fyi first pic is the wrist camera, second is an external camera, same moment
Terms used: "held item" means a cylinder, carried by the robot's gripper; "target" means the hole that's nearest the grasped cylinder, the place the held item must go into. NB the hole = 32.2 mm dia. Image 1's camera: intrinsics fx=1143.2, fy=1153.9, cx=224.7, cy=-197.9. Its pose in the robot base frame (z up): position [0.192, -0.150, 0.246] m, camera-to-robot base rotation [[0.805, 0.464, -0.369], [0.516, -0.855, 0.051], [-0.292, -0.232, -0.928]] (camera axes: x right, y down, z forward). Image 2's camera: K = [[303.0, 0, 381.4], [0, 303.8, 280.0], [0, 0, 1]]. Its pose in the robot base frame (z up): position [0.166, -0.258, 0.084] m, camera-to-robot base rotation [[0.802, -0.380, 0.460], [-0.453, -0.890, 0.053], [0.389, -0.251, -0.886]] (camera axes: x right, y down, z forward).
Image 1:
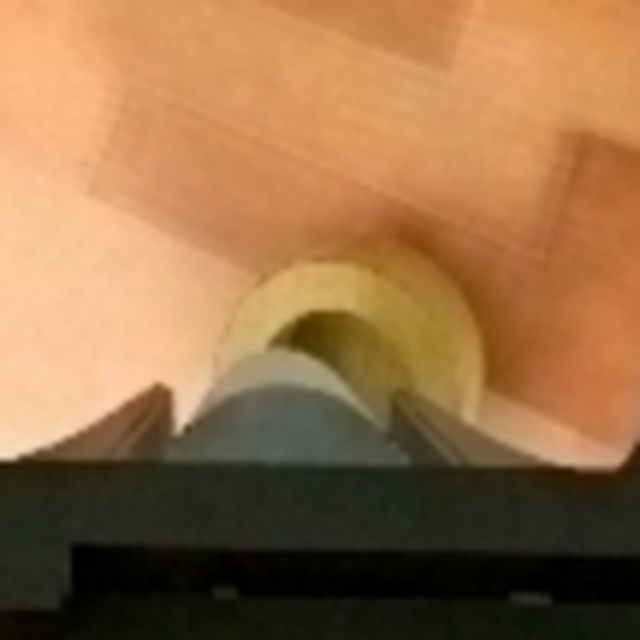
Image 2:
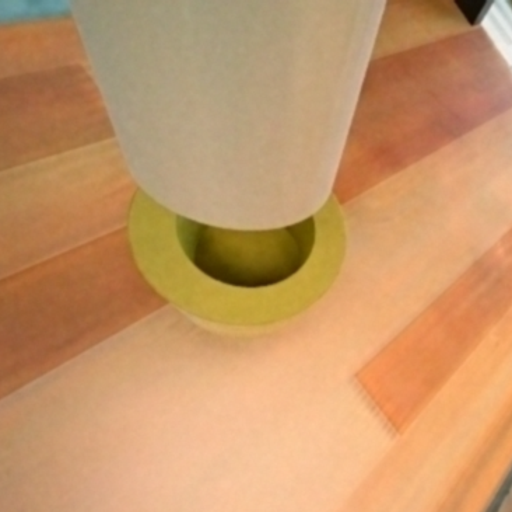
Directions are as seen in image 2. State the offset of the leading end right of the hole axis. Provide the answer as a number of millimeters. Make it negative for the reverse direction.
-2
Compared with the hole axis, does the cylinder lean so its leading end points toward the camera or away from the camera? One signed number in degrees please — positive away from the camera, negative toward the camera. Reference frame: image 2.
-17
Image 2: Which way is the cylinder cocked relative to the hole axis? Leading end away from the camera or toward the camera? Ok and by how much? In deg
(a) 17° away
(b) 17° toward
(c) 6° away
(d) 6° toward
b
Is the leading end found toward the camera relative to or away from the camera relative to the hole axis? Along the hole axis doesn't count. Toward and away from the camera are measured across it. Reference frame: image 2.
Toward
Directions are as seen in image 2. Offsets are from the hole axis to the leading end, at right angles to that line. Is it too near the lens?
Yes
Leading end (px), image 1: [279, 443]
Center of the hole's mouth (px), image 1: [333, 399]
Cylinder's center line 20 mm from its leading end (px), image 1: [280, 458]
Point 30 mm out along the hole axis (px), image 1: [297, 443]
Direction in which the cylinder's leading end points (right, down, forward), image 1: [0.04, 0.39, 0.92]
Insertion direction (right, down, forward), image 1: [0.29, 0.23, 0.93]
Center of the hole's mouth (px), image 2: [251, 225]
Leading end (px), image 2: [241, 161]
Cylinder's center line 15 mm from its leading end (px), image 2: [241, 57]
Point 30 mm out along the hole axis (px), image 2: [252, 150]
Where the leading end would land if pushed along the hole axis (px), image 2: [244, 235]
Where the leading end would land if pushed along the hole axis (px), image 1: [317, 398]
